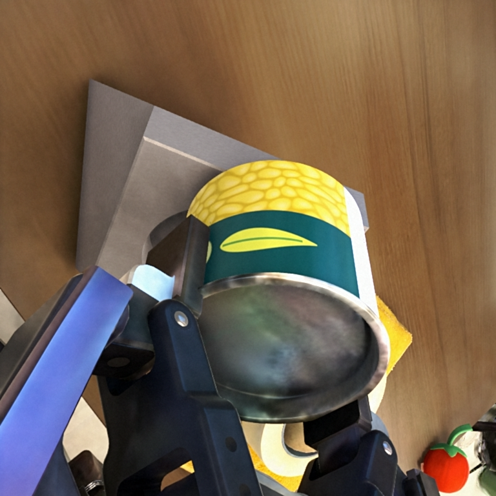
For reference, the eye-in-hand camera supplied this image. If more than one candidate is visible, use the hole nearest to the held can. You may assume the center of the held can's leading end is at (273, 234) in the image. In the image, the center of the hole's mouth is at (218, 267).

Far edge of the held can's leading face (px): (265, 295)
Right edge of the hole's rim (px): (294, 274)
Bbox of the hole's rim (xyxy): [141, 207, 295, 317]
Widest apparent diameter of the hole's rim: 154 px
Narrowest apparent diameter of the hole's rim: 109 px
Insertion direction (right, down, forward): [0.06, -0.67, 0.74]
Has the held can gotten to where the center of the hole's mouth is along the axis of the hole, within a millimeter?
No
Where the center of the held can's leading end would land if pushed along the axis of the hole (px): (274, 212)
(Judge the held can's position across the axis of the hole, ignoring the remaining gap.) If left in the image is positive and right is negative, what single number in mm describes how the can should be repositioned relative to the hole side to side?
+19.9 mm
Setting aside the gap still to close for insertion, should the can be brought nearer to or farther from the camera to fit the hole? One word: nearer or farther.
farther
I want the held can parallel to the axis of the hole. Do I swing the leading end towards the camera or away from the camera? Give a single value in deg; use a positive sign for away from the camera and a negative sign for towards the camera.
-1.3
